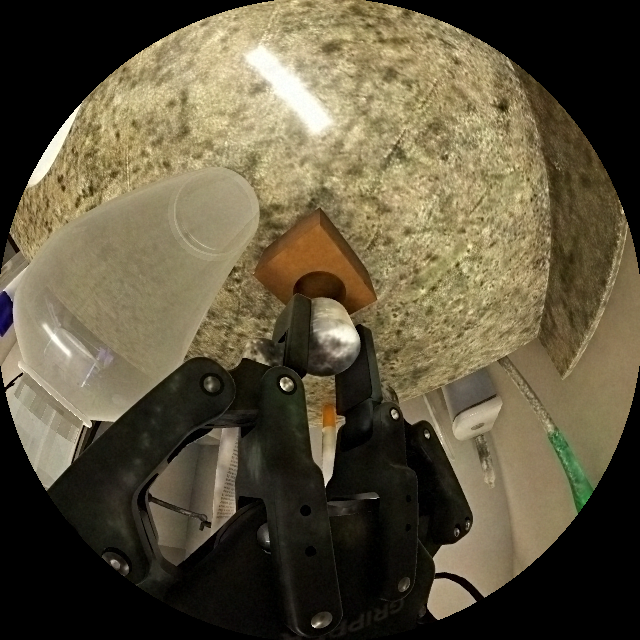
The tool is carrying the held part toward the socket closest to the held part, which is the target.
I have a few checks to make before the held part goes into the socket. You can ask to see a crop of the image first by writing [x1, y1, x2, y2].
[210, 210, 410, 410]
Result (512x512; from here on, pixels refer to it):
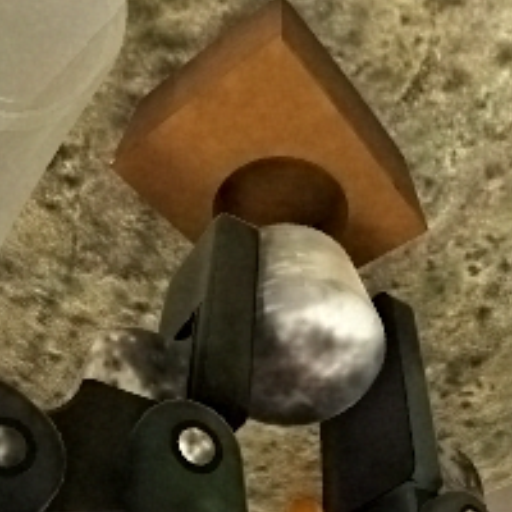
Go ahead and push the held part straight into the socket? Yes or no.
No. Tilt the held part's back end 8 degrees left and 13 degrees farther from the camera, pivoting on its leading end. Move the held part 3.9 mm farther from the camera. Then push it straight in.
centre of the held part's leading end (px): (281, 294)
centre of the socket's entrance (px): (280, 215)
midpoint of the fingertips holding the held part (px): (290, 294)
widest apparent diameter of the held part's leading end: 153 px
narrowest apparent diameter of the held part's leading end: 129 px
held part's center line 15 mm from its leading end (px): (293, 341)
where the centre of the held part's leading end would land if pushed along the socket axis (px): (280, 201)
